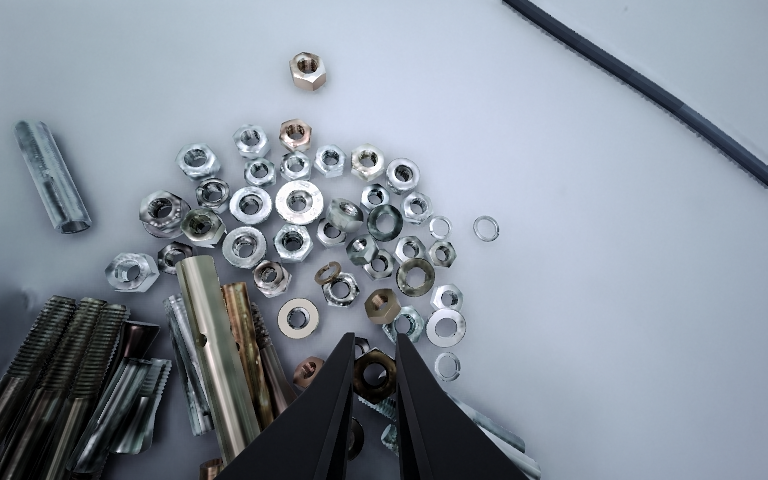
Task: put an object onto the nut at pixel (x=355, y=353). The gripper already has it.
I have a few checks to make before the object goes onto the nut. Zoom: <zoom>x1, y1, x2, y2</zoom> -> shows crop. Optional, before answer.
<zoom>320, 320, 430, 430</zoom>
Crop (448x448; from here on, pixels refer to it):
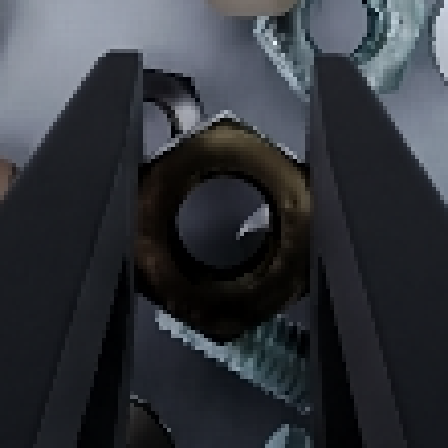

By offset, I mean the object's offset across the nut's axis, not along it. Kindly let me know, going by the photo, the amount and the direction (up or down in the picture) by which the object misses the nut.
Down, 5.2 mm

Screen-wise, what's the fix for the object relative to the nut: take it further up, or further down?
Take it further up on the screen.

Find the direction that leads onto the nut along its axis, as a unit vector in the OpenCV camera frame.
[-0.17, 0.27, 0.95]

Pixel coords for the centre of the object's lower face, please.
[222, 216]

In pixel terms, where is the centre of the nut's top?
[143, 137]

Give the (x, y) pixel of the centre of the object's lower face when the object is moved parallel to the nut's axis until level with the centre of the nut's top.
[199, 194]

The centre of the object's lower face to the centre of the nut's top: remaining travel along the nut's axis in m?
Can't tell exactly when looking along the axis: roughly 0.0080 to 0.0220 m. A side view would help.

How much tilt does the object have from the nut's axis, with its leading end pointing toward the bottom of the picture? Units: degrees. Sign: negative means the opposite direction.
-1

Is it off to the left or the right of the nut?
right
